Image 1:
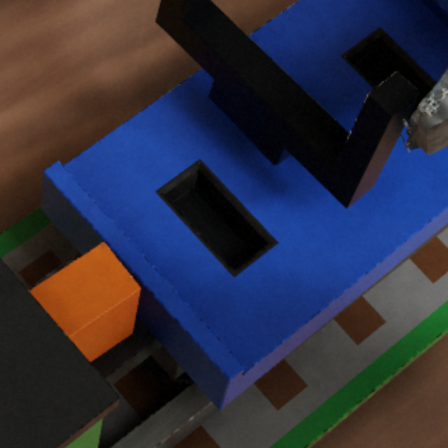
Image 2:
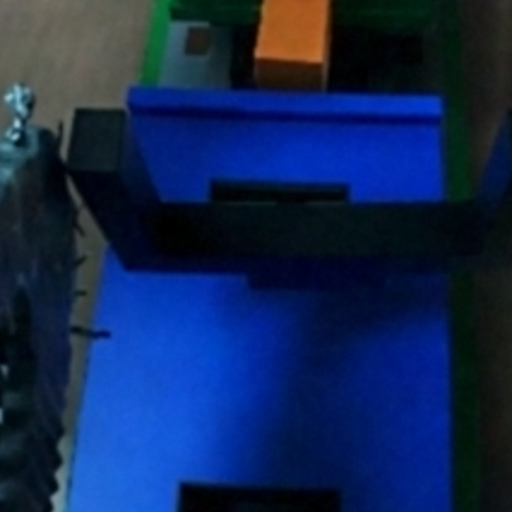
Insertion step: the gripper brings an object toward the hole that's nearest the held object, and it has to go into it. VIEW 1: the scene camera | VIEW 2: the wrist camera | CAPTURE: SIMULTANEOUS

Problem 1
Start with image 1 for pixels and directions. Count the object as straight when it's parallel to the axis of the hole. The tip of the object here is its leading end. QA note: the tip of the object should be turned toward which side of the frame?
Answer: Right
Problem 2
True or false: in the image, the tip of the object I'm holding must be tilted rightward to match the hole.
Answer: True
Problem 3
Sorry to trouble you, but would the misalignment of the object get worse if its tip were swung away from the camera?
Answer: No
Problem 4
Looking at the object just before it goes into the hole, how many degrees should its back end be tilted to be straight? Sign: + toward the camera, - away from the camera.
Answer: +3°
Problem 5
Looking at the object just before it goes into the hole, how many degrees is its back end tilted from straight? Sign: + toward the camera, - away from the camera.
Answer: -3°
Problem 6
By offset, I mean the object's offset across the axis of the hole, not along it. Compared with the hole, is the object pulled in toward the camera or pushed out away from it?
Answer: Pushed out
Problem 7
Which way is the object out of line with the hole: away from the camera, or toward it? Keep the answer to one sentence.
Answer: It is out of line away from the camera.
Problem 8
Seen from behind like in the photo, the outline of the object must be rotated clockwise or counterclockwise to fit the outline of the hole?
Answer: clockwise
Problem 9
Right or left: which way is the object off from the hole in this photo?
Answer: It's off to the right.
